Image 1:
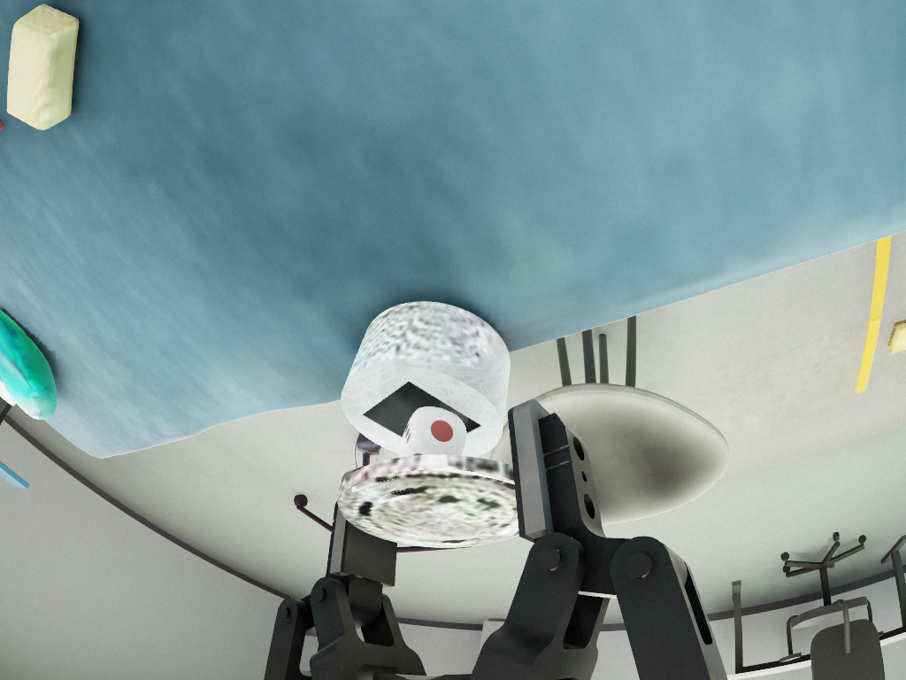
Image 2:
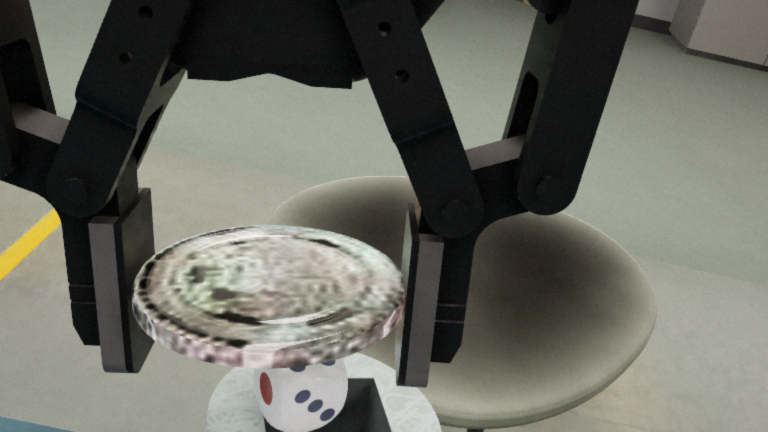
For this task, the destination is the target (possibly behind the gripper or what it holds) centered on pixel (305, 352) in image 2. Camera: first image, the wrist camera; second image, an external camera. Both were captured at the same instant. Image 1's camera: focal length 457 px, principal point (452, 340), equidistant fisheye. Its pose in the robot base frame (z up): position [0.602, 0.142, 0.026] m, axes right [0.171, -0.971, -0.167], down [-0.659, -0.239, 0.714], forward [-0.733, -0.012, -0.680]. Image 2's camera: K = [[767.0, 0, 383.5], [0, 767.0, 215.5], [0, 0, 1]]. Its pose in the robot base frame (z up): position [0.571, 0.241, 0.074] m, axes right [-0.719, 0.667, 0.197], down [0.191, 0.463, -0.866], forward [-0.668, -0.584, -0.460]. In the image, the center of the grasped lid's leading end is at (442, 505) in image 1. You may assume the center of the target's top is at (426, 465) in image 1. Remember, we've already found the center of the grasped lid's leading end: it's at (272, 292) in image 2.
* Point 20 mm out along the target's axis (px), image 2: (319, 282)
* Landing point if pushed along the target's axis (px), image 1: (451, 460)
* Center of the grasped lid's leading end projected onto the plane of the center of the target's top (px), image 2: (263, 345)
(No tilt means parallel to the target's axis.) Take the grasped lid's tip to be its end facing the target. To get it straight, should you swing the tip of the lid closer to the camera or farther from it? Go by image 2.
farther
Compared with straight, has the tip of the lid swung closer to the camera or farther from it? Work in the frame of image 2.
closer
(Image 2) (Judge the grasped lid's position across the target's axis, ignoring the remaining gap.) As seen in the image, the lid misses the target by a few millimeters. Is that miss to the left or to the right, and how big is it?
To the left, 9.8 mm
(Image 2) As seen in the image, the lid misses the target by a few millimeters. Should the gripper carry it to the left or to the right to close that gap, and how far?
To the right, 9.8 mm
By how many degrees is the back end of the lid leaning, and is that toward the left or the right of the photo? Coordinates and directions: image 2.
8°, toward the left.
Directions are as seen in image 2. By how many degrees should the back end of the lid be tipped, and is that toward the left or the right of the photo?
8°, toward the right.
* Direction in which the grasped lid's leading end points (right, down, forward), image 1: [0.00, -0.72, 0.69]
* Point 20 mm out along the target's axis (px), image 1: (413, 522)
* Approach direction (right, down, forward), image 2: [-0.20, 0.87, 0.46]
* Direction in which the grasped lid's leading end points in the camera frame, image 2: [-0.06, 0.92, 0.38]
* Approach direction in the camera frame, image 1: [0.17, -0.71, 0.68]
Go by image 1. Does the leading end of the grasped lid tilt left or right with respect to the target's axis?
Left
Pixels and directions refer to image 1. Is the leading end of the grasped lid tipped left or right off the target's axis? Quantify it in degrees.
Left, 9 deg
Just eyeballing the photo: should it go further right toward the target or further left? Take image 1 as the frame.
It should go further left.
